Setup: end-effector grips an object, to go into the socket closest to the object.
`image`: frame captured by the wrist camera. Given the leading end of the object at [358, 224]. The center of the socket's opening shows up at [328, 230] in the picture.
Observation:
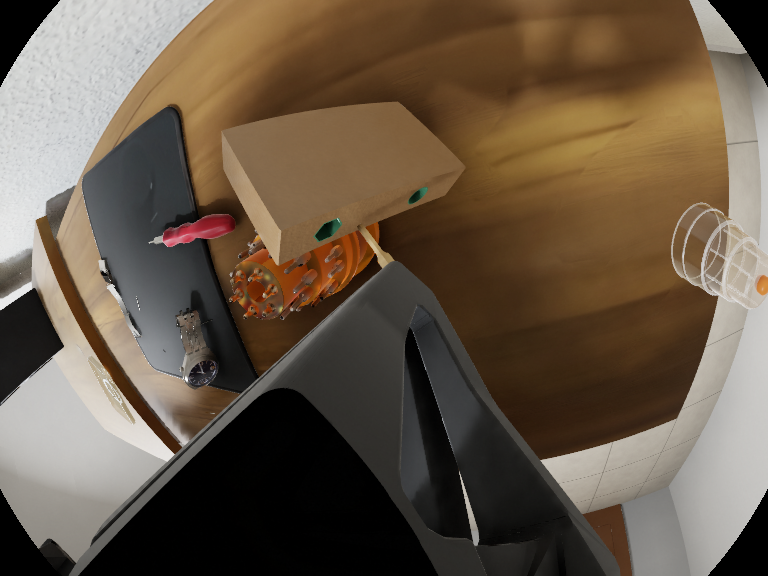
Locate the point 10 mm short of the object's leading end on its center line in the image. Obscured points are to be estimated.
[381, 255]
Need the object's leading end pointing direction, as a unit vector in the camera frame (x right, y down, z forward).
[-0.59, -0.81, 0.00]
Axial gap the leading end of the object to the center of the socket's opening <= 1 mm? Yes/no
Yes
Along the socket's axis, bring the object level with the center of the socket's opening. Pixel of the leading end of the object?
[357, 222]
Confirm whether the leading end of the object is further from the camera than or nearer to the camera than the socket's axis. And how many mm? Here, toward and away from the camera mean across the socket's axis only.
7.2 mm further
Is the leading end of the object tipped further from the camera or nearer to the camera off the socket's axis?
Nearer
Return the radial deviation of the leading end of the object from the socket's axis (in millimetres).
10.0
